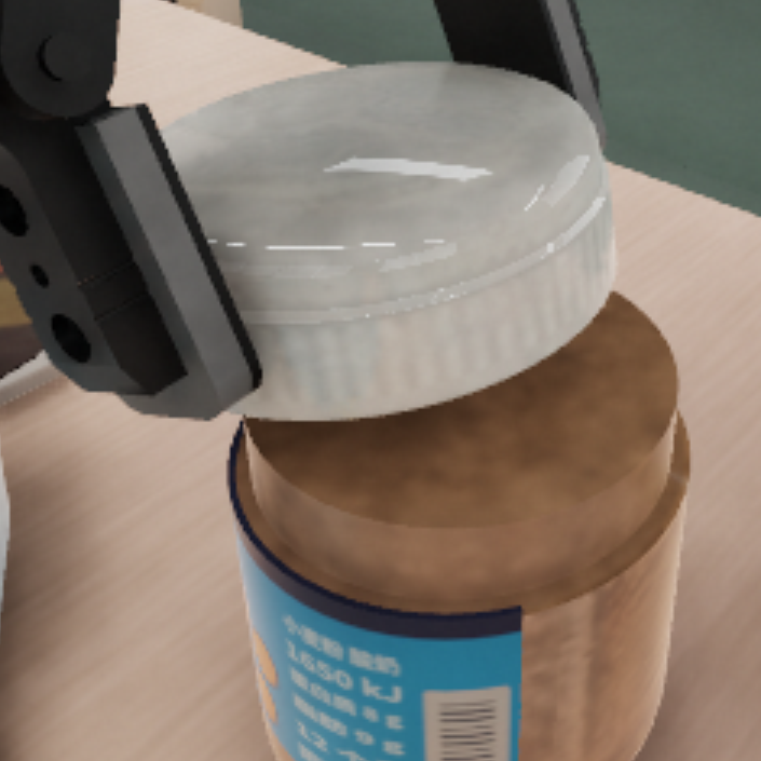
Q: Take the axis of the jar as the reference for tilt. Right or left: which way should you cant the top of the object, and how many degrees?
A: Right, 7 degrees
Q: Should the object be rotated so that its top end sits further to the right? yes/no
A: yes
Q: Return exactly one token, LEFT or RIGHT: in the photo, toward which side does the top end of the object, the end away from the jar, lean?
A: LEFT
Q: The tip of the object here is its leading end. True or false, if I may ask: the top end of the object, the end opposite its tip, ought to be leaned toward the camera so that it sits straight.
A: True
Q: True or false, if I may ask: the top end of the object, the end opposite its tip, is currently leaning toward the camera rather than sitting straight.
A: False
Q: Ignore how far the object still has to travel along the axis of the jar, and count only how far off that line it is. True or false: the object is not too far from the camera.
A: False
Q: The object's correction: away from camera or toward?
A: Toward the camera.
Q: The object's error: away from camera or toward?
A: Away from the camera.
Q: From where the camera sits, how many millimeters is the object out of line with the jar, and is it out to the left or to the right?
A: 11.4 mm, to the left
